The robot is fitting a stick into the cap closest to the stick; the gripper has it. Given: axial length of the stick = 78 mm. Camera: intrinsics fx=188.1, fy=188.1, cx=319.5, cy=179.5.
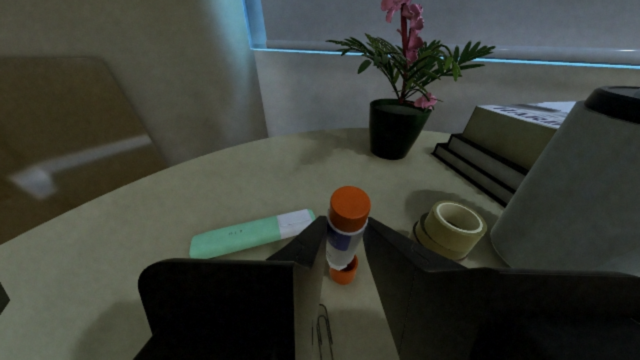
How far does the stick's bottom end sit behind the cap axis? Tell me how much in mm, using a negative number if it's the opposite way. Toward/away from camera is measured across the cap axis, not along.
-2.5
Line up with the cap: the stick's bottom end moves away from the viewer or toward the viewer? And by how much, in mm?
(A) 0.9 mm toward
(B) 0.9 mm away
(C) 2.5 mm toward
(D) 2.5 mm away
D
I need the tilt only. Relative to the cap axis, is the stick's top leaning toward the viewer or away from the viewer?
toward
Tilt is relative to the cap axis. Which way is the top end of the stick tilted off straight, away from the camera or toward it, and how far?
Toward the camera, 12.7 degrees
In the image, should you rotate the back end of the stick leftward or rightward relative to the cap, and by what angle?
Leftward, 1.9°
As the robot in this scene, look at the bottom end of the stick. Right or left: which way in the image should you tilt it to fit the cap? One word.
right
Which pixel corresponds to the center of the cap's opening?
(344, 260)
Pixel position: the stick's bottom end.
(337, 258)
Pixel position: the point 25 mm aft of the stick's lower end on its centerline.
(340, 246)
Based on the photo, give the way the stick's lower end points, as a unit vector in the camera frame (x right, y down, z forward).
[0.00, 0.65, 0.76]
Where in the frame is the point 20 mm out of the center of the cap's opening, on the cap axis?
(347, 244)
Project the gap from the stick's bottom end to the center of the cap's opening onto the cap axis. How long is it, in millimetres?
3.9 mm
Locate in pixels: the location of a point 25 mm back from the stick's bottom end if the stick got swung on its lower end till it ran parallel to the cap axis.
(340, 238)
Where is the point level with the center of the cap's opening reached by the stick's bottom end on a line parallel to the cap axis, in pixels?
(337, 261)
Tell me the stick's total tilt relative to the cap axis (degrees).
12.9
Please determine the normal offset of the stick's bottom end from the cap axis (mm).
5.6
